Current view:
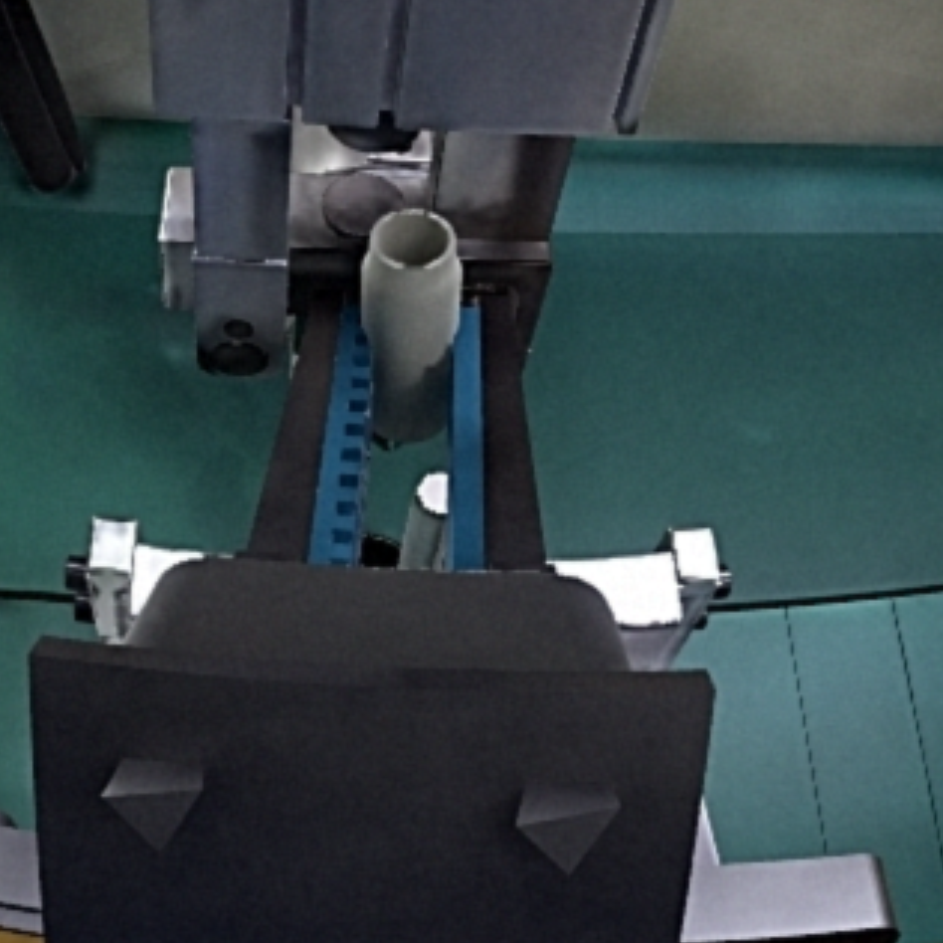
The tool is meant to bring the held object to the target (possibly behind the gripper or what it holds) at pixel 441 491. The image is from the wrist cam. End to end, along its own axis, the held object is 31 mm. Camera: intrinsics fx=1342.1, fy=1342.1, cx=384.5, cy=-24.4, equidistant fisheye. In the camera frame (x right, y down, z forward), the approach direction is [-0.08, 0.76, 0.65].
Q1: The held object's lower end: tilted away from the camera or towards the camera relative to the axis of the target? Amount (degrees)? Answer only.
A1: 5° towards
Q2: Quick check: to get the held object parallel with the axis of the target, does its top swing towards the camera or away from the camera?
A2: Towards
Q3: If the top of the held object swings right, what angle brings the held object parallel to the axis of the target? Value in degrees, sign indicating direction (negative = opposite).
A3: +5
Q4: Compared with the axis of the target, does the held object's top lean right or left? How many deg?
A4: 5° left
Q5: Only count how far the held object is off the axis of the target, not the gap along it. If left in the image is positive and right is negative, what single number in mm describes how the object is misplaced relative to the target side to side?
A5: +6.6 mm
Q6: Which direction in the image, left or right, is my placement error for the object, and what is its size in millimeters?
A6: Left, 6.6 mm
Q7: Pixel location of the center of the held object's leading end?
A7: x=407, y=410
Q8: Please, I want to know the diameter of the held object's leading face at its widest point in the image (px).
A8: 89
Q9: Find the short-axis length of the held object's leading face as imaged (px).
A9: 70
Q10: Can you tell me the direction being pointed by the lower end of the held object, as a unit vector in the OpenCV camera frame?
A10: [-0.01, 0.83, 0.56]
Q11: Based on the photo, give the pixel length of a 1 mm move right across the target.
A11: 7.4
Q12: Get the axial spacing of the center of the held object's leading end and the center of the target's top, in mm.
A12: 20.5
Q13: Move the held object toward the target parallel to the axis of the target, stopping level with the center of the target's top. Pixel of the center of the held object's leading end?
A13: x=393, y=486
